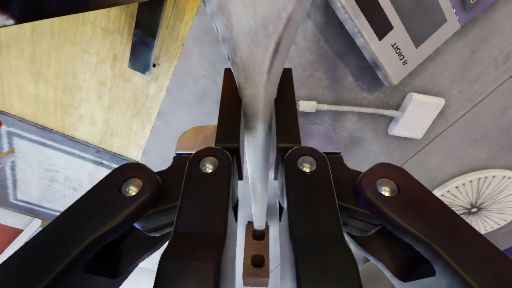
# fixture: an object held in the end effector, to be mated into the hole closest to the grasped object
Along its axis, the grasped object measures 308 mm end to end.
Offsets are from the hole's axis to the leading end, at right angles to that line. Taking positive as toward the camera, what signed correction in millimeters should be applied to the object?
+5.3 mm
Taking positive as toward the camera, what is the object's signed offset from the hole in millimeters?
-5.3 mm
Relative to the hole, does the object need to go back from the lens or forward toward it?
Forward toward the lens, 5.3 mm.
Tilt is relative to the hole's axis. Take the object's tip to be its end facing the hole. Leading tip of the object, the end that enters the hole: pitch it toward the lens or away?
Toward the lens
